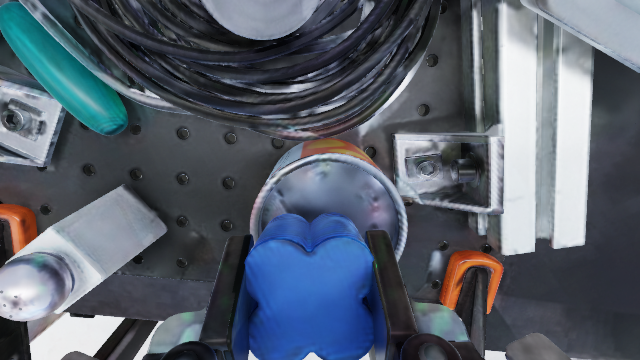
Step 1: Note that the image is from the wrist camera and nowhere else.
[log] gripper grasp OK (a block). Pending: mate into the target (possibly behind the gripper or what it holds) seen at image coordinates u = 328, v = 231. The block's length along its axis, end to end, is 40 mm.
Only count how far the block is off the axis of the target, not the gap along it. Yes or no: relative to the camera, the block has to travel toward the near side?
Yes
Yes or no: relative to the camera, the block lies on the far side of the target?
Yes
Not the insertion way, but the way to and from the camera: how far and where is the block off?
7.9 mm too far from the camera
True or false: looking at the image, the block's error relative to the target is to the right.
False
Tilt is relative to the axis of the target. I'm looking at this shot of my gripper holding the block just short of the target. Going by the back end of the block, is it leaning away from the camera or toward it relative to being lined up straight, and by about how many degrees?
Toward the camera, 10°
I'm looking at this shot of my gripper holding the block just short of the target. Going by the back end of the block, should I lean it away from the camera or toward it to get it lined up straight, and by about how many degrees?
Away from the camera, 10°
